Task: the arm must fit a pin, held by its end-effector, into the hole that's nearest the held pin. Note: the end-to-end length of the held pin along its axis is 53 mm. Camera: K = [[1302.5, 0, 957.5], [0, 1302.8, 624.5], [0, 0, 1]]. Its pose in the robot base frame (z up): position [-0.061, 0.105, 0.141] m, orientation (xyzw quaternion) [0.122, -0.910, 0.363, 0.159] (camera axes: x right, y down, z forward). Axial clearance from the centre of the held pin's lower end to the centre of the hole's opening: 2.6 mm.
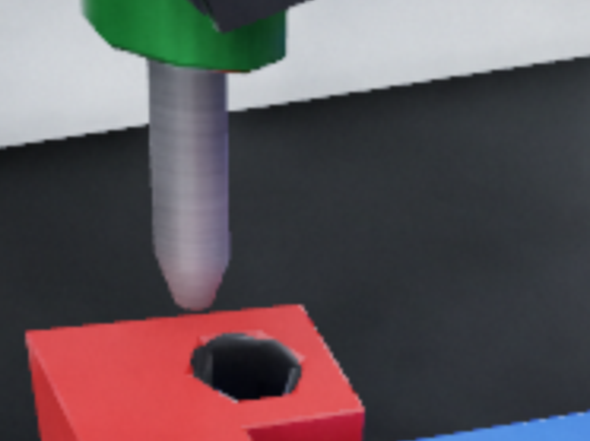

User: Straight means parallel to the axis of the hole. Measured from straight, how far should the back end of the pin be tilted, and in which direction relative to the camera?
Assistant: 14°, toward the camera
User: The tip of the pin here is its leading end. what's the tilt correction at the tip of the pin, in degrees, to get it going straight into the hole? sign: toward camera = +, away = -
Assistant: -14°
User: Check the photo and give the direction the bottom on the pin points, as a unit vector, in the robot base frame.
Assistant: [-0.11, 0.22, -0.97]
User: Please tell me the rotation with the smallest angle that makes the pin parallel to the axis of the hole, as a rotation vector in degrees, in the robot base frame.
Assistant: [-13, -6, 0]
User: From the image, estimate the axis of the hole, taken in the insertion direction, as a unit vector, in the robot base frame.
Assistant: [0.00, 0.00, -1.00]
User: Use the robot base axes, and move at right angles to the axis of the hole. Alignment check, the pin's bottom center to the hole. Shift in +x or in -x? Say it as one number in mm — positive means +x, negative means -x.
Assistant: -6.3
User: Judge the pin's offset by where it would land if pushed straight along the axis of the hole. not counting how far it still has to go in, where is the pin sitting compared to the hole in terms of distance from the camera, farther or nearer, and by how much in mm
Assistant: farther, 5.1 mm
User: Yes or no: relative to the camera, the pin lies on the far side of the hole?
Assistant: Yes
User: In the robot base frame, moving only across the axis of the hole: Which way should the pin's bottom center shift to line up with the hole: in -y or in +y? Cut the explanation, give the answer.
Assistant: +y
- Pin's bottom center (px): [193, 304]
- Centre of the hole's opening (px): [248, 365]
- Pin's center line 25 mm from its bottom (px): [186, 33]
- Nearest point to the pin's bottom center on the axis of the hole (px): [248, 344]
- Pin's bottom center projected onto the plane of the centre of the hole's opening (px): [194, 325]
